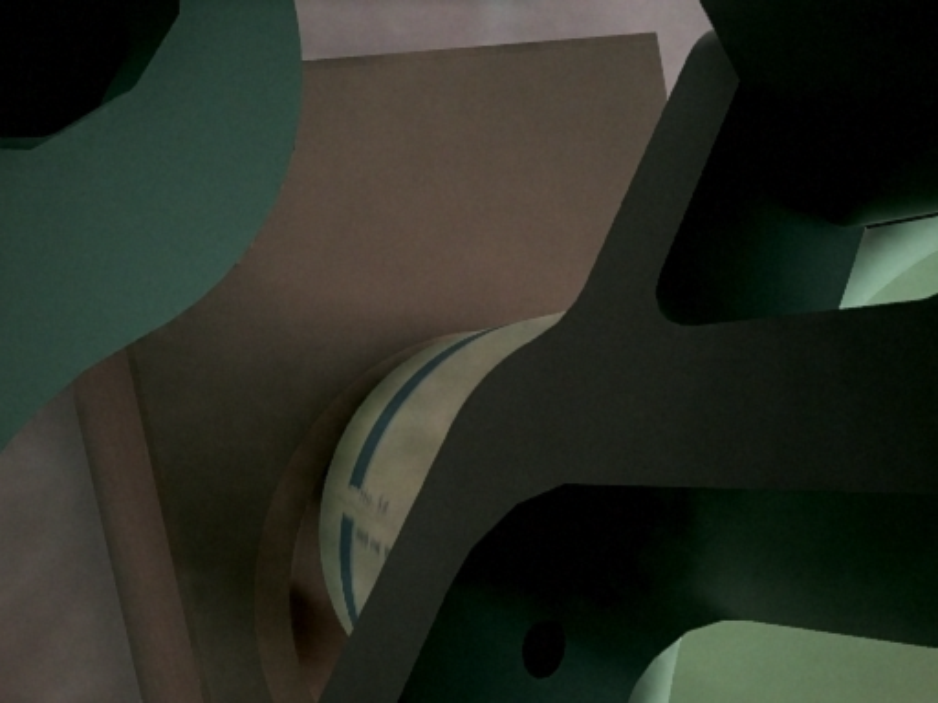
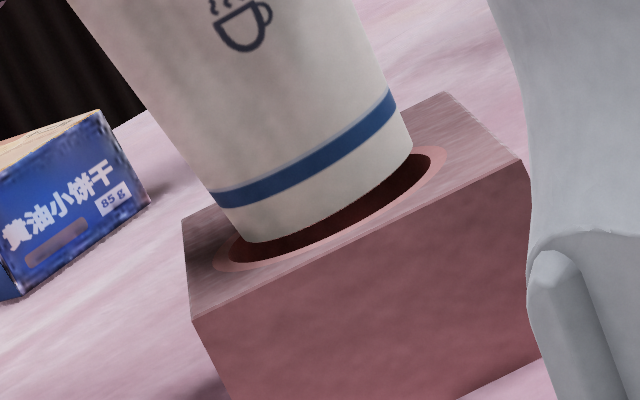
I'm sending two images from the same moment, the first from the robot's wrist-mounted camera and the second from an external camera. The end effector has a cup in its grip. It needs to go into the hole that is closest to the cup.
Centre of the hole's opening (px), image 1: (490, 573)
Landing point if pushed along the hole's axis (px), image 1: (489, 514)
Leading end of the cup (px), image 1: (498, 517)
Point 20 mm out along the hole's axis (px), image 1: (572, 601)
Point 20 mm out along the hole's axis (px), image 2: (295, 139)
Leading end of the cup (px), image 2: (327, 189)
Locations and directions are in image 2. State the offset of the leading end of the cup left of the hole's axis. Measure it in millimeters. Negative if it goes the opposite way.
-2
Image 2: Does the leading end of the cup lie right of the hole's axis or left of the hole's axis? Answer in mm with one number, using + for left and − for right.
-2
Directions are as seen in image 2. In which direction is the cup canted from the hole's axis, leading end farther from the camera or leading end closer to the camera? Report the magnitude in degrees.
Farther, 1.1 degrees
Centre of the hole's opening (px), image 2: (328, 207)
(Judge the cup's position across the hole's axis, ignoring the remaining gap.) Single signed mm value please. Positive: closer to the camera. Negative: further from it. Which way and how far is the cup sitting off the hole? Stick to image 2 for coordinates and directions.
-8
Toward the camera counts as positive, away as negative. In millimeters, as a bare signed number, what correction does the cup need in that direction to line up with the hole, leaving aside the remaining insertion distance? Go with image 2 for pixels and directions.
8
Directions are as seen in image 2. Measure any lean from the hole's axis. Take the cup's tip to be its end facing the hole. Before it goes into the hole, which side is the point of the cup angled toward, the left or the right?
It's angled toward the right.
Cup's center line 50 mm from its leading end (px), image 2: (234, 27)
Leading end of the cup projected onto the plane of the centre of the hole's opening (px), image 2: (331, 198)
